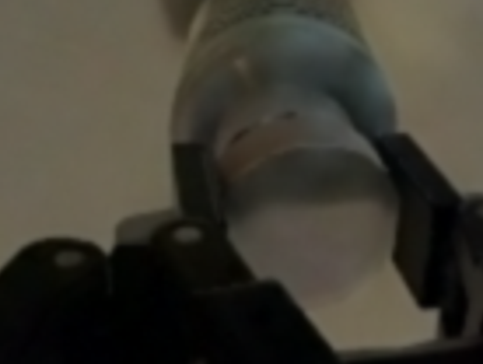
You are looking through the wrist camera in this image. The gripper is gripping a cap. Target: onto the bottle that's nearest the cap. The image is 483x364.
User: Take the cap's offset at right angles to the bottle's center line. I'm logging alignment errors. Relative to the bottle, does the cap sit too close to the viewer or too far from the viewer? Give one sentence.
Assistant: It sits too far from the viewer.
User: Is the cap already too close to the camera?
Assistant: No
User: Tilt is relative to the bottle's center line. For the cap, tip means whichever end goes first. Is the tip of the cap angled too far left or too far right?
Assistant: Too far left
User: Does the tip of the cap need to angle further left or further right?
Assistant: Further right
